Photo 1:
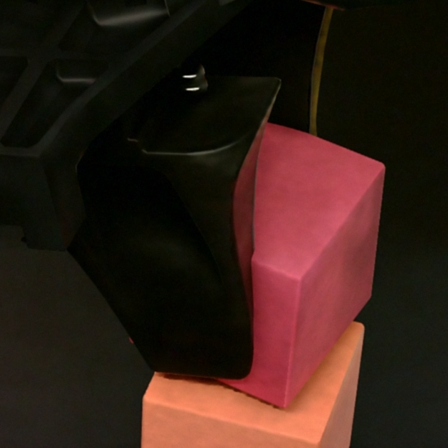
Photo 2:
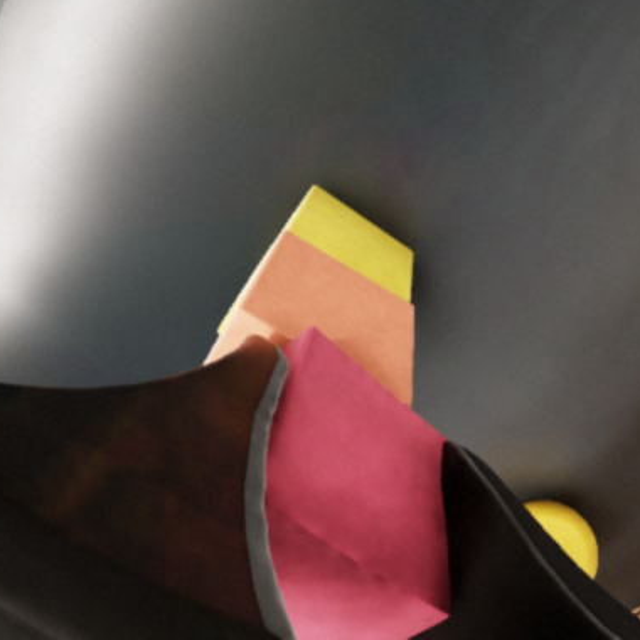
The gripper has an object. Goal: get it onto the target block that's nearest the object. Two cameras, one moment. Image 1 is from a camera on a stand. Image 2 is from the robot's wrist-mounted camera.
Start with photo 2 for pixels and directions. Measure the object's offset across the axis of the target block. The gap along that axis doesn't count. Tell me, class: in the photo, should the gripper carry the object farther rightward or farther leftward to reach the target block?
It should carry it farther leftward.

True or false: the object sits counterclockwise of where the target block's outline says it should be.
False.

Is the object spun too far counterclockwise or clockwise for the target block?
Clockwise

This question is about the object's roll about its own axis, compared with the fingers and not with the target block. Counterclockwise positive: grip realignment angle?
+12°

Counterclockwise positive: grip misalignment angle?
-12°

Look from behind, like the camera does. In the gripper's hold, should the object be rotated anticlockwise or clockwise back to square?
It should be rotated anticlockwise by 12 degrees.
